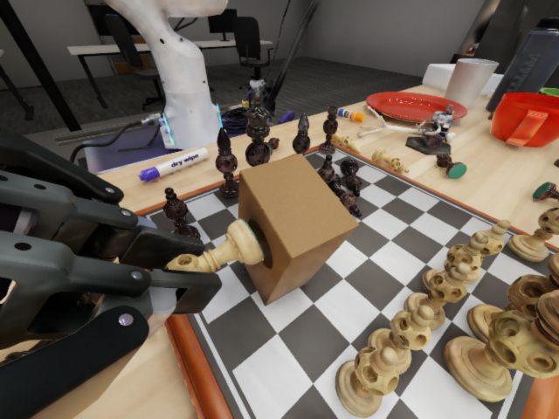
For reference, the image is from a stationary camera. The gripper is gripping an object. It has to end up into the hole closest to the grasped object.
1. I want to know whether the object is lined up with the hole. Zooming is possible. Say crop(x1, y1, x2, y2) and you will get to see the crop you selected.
crop(160, 150, 310, 300)
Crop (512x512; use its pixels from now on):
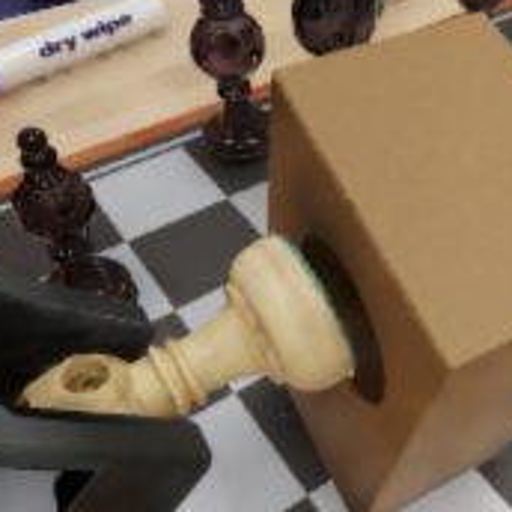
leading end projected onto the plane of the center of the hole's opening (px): x=333, y=294
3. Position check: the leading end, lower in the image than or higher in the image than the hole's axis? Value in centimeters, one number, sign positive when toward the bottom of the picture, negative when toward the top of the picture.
-0.48
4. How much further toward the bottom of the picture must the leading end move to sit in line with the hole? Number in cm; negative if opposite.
0.48
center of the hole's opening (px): x=340, y=320
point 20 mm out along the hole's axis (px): x=237, y=365
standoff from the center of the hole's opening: 0.36 cm
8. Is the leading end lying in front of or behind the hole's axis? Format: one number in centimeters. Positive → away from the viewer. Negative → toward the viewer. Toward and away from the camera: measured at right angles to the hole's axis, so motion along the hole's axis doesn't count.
-0.23
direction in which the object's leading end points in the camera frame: [0.83, -0.45, 0.34]
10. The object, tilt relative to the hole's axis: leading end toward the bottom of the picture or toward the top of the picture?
up
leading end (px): x=315, y=301
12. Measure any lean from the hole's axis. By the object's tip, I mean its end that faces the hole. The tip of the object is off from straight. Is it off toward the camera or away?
toward
